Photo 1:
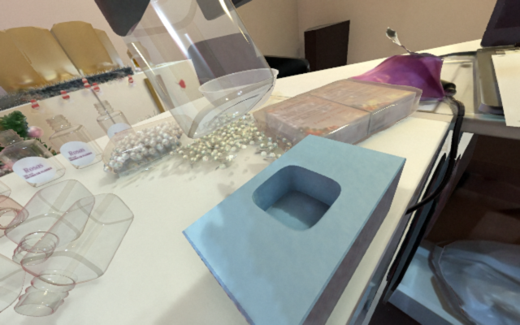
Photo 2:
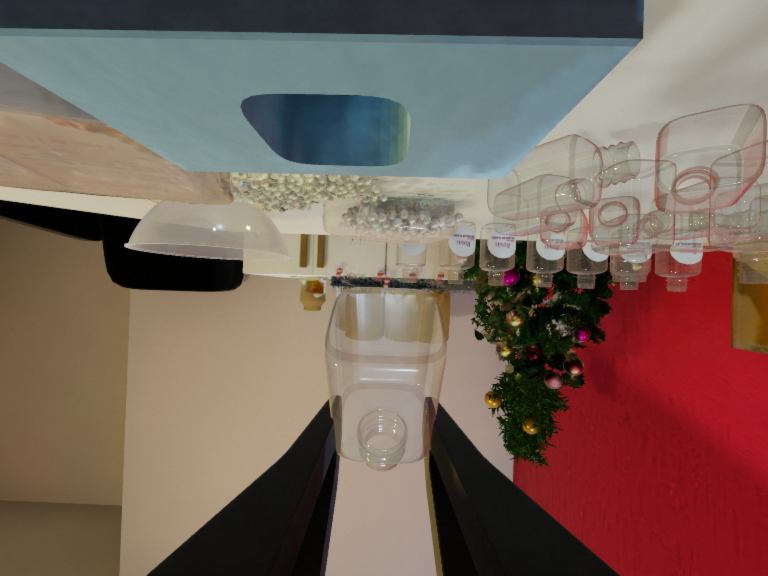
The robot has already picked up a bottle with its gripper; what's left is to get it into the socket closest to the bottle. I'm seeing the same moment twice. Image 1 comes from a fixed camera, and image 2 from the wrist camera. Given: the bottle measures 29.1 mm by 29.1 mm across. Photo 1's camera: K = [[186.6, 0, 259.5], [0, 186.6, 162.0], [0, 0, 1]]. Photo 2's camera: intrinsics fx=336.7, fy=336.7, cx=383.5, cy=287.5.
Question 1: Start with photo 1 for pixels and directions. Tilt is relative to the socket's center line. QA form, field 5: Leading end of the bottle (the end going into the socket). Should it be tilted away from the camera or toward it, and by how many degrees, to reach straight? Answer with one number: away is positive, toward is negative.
27.8°
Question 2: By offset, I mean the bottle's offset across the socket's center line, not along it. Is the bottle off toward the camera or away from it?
away
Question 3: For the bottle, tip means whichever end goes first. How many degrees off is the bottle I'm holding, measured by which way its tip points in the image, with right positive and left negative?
20.8°
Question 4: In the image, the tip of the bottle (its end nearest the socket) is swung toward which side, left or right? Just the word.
right
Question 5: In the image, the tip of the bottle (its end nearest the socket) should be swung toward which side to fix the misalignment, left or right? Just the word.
left
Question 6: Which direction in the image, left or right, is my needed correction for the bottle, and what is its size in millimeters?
Right, 17.4 mm
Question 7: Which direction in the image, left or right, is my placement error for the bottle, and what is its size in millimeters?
Left, 17.4 mm
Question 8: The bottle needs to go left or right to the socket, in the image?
Right
